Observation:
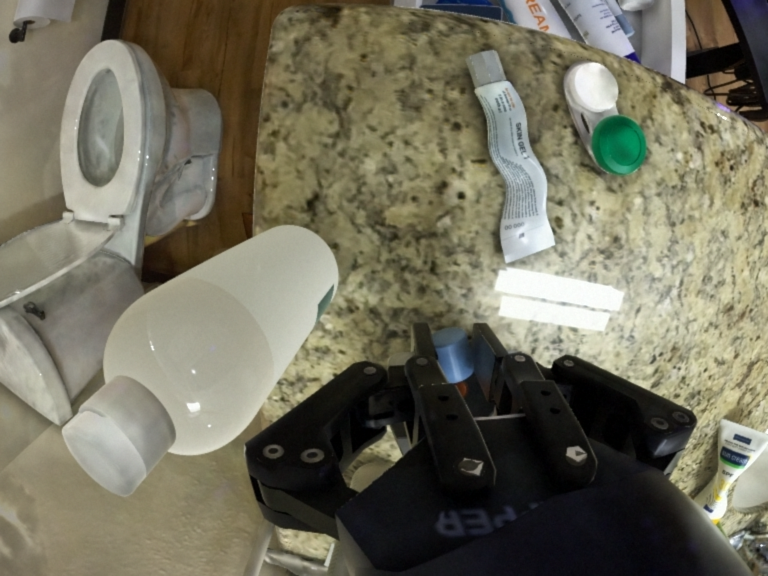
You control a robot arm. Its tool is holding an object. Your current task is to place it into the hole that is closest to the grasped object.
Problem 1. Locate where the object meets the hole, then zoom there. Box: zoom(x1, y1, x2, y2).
zoom(400, 320, 530, 450)
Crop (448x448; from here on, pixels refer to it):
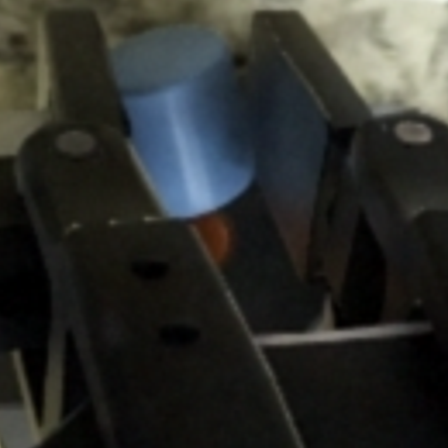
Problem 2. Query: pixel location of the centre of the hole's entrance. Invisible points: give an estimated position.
[153, 251]
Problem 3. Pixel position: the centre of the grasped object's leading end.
[187, 178]
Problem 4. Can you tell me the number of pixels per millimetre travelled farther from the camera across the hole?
4.0
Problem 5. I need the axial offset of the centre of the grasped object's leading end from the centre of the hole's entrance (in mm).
9 mm
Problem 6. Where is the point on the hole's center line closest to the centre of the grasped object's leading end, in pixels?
[140, 201]
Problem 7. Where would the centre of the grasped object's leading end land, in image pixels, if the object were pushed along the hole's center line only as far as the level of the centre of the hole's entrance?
[199, 228]
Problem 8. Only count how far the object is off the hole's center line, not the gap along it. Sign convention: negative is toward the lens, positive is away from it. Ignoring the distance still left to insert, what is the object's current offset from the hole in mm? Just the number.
3
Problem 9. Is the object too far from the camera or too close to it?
Too far from the camera, by 3 mm.
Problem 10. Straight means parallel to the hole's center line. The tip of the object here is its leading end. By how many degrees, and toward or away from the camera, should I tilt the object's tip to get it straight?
3.1 degrees, away from the camera.
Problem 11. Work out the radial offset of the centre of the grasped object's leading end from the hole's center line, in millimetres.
8 mm
